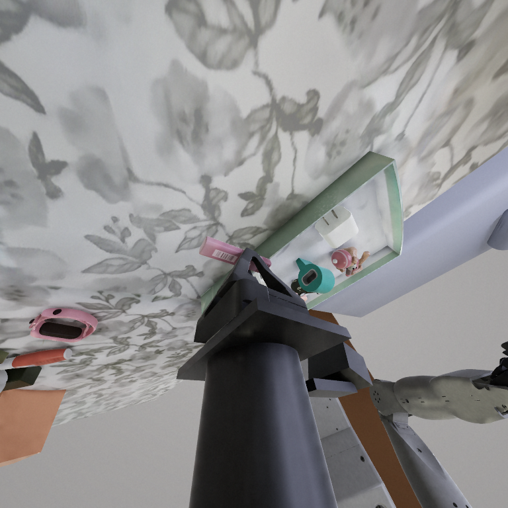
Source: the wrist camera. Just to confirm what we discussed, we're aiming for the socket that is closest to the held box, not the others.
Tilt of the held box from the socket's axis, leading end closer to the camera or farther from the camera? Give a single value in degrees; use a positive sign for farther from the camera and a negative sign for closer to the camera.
-5
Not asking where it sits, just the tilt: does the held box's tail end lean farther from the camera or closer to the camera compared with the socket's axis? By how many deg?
farther, 5 degrees
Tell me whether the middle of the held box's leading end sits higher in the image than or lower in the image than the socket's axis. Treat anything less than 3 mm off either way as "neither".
neither
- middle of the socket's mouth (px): [309, 277]
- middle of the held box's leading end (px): [266, 267]
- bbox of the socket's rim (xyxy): [302, 270, 316, 284]
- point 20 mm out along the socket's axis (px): [300, 275]
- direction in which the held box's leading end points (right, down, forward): [0.81, 0.31, 0.49]
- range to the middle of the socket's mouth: 25.0 cm
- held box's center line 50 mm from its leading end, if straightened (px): [230, 258]
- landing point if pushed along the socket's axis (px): [307, 276]
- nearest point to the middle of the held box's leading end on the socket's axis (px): [268, 267]
